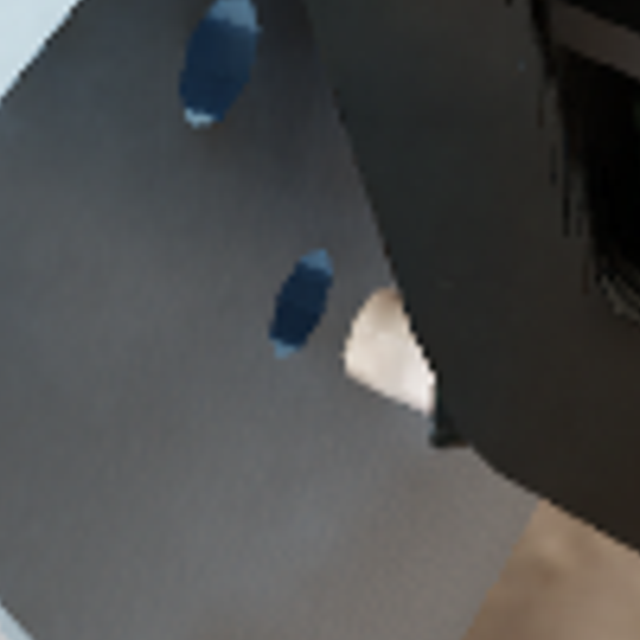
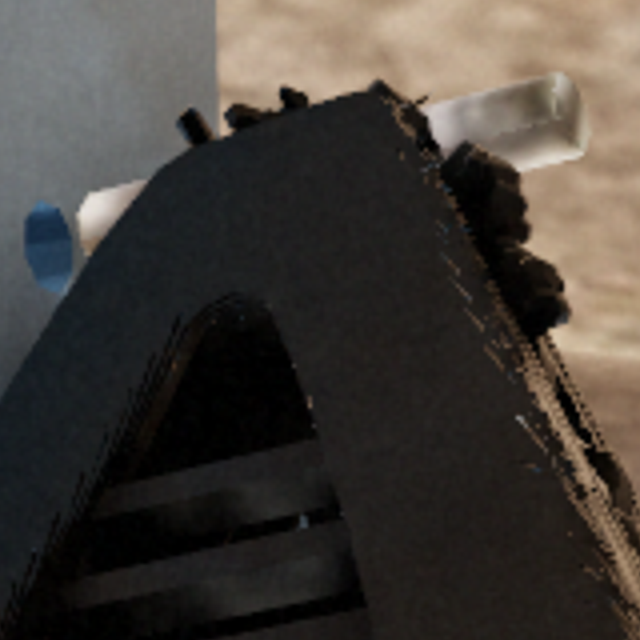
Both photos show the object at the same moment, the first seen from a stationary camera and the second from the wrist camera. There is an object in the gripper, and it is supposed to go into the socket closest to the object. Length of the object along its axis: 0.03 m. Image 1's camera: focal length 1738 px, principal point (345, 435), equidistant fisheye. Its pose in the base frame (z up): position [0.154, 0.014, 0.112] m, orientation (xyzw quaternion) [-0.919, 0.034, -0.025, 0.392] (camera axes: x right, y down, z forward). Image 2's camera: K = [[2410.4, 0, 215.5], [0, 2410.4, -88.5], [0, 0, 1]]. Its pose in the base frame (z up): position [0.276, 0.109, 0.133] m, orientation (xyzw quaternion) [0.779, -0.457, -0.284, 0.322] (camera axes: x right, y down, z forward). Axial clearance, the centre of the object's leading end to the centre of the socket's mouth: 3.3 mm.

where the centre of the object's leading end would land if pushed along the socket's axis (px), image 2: (47, 242)
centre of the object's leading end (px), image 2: (95, 234)
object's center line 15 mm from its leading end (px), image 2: (326, 175)
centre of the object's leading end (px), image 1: (365, 328)
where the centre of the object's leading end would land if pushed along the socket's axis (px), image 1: (304, 303)
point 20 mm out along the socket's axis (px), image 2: (355, 194)
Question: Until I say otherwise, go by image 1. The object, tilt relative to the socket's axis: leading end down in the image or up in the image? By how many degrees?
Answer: 3 degrees up
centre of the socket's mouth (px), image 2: (49, 246)
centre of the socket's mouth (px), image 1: (301, 303)
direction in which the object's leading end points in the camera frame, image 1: [-0.86, -0.42, 0.30]
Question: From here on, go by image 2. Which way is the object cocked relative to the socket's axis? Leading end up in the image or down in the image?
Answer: down
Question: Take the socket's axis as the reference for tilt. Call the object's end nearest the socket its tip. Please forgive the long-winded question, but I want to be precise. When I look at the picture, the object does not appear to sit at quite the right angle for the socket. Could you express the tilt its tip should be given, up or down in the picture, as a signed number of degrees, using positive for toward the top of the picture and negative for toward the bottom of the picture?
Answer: +4°
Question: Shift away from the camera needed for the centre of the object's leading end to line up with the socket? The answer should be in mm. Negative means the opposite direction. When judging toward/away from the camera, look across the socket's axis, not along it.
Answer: +0.1
